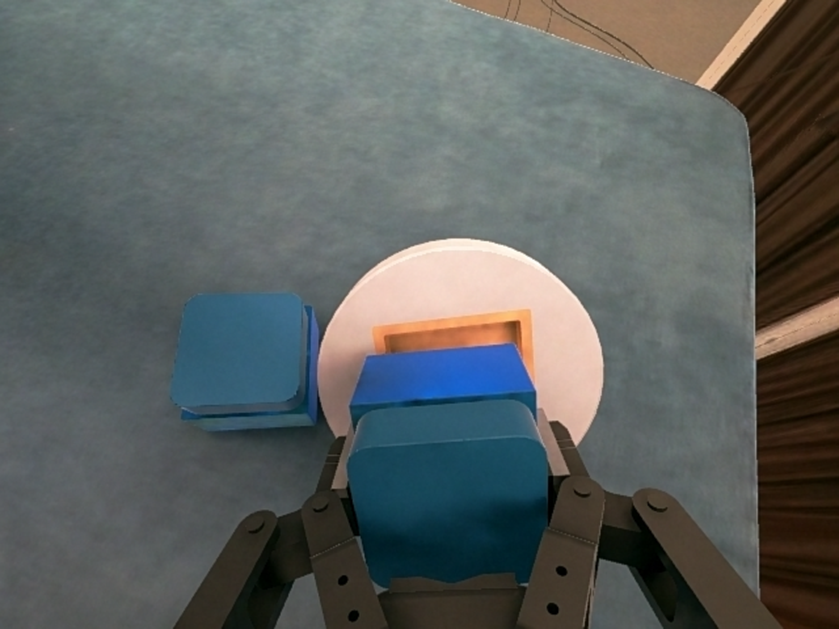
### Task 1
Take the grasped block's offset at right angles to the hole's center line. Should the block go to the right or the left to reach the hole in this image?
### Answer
The right
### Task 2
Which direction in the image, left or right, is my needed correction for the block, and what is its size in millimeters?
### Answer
Right, 6 mm
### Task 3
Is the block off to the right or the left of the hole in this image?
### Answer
The left
